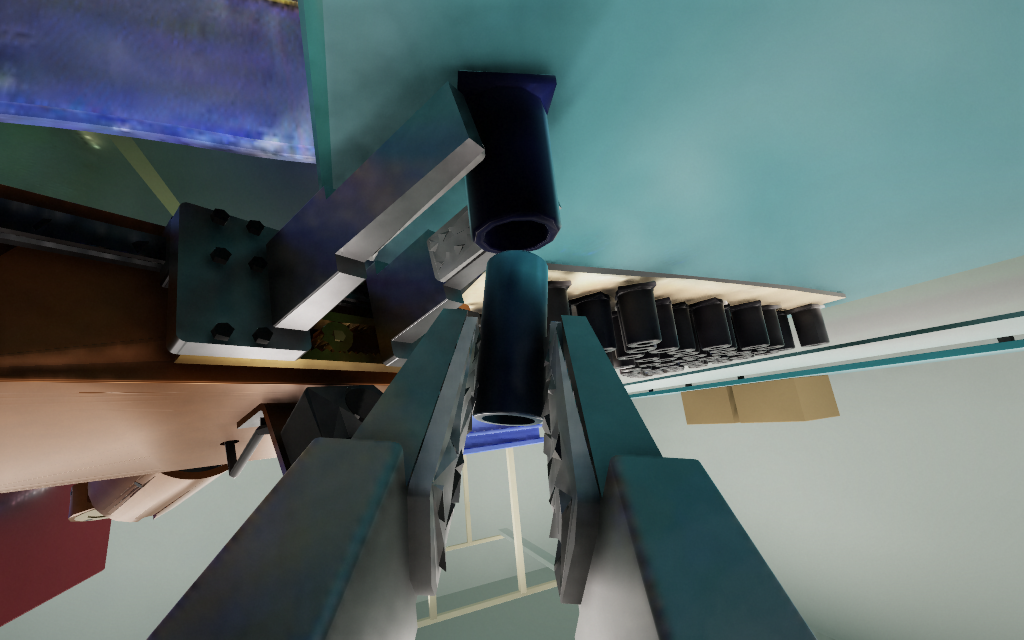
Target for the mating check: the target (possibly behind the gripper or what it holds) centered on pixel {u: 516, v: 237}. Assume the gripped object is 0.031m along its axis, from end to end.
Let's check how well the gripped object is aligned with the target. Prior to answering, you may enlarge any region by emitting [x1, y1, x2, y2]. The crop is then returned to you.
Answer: [300, 110, 660, 470]
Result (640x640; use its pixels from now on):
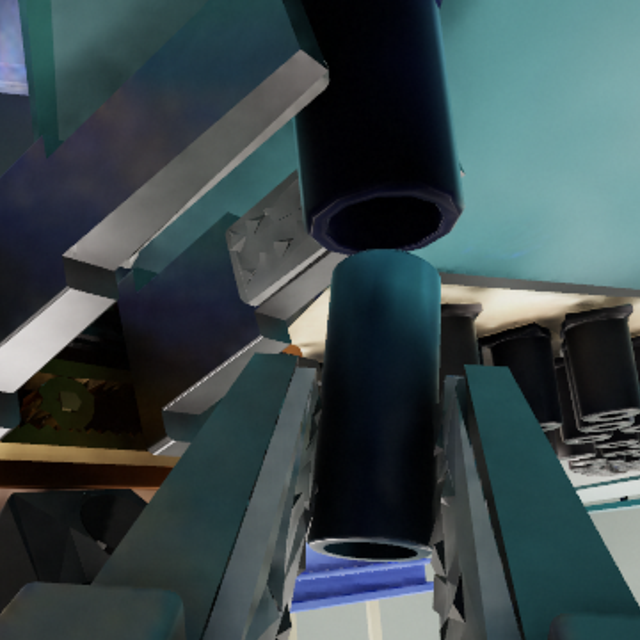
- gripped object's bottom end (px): [386, 277]
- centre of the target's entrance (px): [384, 226]
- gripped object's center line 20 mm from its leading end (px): [376, 443]
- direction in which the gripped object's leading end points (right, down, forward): [0.06, -0.91, 0.41]
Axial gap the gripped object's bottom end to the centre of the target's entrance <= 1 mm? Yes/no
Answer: no
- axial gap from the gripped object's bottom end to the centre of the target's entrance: 7 mm
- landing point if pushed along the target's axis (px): [380, 222]
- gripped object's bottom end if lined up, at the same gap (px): [390, 280]
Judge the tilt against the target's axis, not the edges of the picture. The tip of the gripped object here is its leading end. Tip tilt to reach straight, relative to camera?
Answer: 11° toward the camera.
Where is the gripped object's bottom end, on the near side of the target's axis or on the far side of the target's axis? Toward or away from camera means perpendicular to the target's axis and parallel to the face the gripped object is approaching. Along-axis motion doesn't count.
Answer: near side
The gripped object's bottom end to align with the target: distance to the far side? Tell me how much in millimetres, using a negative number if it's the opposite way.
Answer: 1
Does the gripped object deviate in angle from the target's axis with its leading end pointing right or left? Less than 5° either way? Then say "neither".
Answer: right
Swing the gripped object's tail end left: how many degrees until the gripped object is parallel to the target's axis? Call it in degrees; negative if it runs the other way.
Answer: -8
